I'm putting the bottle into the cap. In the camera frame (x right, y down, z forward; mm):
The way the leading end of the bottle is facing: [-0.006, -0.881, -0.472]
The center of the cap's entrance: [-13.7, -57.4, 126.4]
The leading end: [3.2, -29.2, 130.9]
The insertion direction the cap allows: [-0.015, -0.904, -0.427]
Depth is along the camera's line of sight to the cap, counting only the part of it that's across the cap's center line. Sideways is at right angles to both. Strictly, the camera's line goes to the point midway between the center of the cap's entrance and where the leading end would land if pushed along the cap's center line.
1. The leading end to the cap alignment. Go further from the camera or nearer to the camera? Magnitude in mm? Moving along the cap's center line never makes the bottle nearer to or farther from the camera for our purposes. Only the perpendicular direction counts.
8.7 mm further

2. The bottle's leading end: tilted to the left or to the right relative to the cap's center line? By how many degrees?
0°

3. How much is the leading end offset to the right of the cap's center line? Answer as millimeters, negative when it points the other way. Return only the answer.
16.1

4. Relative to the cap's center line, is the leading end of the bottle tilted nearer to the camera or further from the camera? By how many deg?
3° nearer
